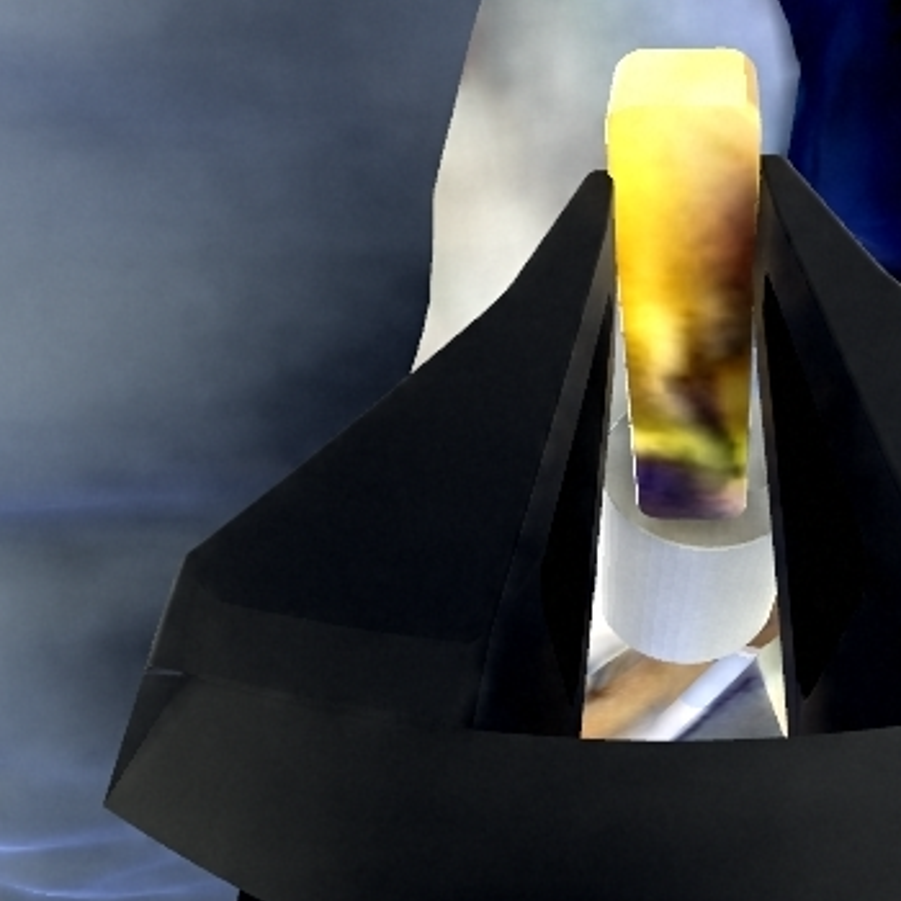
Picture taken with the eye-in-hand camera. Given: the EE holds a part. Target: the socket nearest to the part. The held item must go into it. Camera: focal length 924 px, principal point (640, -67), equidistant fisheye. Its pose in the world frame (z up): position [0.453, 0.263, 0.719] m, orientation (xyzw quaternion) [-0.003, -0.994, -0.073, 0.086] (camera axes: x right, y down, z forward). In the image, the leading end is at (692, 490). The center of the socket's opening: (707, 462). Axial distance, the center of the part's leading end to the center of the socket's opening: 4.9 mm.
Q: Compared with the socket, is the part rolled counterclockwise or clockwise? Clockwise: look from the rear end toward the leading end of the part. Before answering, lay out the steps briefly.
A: Across its leading end, its midline runs from (646, 489) to (739, 490)
Matched to the socket, that would run from (646, 498) to (738, 481)
So it's rolled about 14° clockwise
Answer: clockwise
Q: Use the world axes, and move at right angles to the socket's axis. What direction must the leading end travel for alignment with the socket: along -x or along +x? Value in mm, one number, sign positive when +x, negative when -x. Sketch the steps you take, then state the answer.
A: Move right ≈ 1.8 mm, along [-0.94, 0.07, 0.32]
Move to the far side ≈ 10.4 mm, along [-0.33, -0.21, -0.92]
x: 1.8 × -0.94 + 10.4 × -0.33 = -5.1 mm
Answer: -5.1
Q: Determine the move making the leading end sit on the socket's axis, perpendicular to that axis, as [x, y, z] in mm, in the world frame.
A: [-5.1, -2.1, -9.1]
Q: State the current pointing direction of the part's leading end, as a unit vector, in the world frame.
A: [-0.09, 0.97, -0.21]
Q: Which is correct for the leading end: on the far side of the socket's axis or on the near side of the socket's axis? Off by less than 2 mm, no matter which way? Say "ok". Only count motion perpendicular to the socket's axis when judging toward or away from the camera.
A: near side
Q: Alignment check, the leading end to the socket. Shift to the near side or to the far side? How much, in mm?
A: far side, 10.4 mm
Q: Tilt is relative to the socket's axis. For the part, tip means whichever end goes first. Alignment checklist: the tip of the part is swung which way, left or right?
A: right
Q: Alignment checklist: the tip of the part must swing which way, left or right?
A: left
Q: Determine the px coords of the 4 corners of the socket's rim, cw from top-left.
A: (646, 436), (748, 424), (770, 487), (662, 502)
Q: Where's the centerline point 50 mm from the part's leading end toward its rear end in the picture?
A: (689, 290)
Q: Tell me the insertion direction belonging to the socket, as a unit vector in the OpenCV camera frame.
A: [-0.04, 0.93, 0.36]
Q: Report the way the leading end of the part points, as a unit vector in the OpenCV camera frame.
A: [0.05, 0.93, 0.36]
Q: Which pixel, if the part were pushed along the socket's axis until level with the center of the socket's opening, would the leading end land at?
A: (690, 505)
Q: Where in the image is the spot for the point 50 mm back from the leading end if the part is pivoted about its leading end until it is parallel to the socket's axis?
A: (721, 289)
